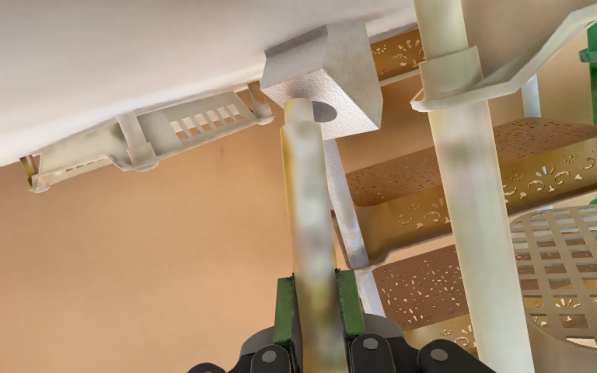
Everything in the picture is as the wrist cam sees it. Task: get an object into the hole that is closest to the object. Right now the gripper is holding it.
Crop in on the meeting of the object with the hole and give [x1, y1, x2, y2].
[180, 0, 410, 230]
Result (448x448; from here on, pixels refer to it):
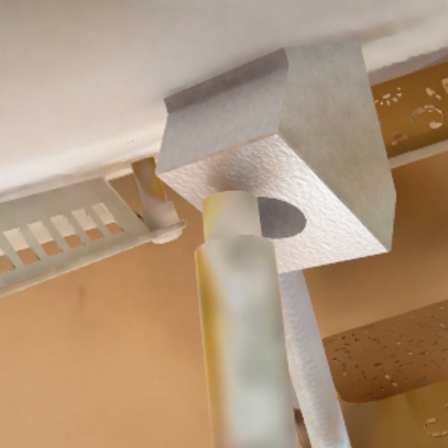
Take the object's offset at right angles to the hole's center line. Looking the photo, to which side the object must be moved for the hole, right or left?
Right
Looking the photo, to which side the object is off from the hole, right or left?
Left
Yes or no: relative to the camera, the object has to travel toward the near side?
No
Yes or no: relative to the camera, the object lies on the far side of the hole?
No
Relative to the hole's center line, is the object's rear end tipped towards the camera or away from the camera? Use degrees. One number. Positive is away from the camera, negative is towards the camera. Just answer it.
9.0
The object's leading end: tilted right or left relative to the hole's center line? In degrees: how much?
left, 15.2 degrees
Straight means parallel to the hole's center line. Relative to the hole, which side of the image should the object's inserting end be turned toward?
Right
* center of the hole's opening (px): [268, 218]
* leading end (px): [229, 202]
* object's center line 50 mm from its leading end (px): [250, 407]
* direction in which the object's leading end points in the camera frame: [-0.10, -0.98, 0.17]
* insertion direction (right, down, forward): [0.16, -0.93, 0.34]
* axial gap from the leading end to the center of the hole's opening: 4.6 mm
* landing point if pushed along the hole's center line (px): [232, 186]
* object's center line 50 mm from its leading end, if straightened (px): [192, 398]
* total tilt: 17.6 degrees
